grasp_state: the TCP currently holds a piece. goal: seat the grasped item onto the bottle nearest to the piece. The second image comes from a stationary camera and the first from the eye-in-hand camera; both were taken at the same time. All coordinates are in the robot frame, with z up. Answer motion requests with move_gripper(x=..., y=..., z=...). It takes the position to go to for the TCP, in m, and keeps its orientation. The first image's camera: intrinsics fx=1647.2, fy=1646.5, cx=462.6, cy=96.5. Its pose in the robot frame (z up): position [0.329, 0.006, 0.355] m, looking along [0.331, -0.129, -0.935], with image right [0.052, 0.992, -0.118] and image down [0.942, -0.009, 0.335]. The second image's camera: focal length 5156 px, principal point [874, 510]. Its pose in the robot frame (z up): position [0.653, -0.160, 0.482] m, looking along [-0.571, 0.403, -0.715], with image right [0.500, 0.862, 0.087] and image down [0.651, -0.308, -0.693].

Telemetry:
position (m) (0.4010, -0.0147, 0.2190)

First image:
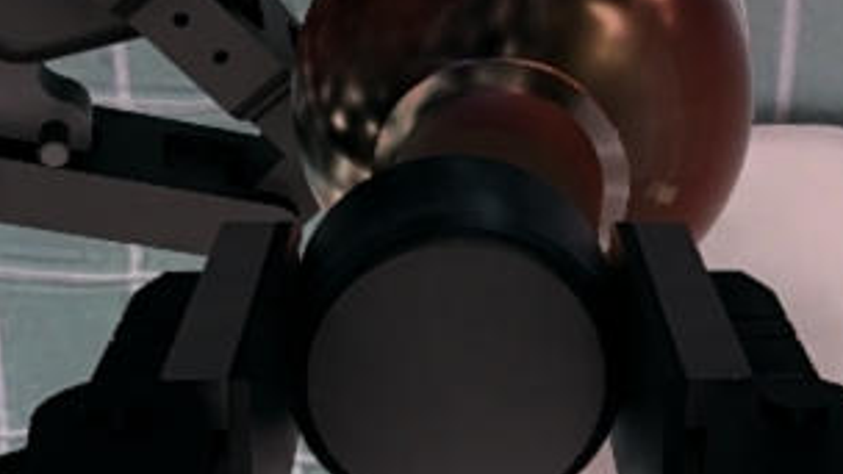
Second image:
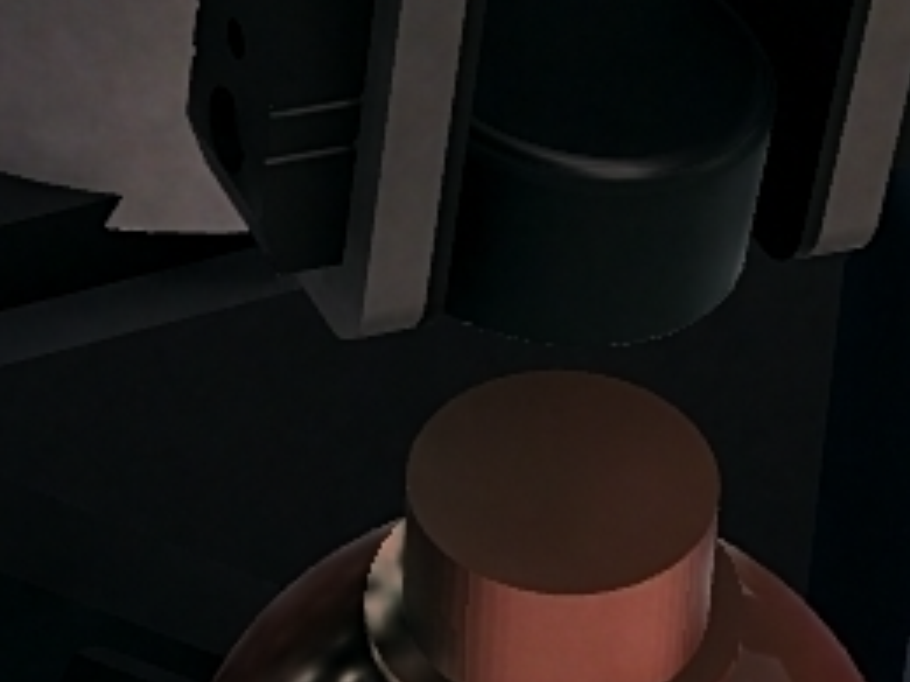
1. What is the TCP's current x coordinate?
0.4010 m
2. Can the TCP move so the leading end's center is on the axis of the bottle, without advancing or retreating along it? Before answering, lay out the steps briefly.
Now at (0.4010, -0.0147, 0.2190)
Move by (0.0040, 0.0004, 0.0000)
x: 0.4010 + 0.0040 = 0.4050
y: -0.0147 + 0.0004 = -0.0143
z: 0.2190 + 0.0000 = 0.2190
So: move_gripper(x=0.4050, y=-0.0143, z=0.2190)
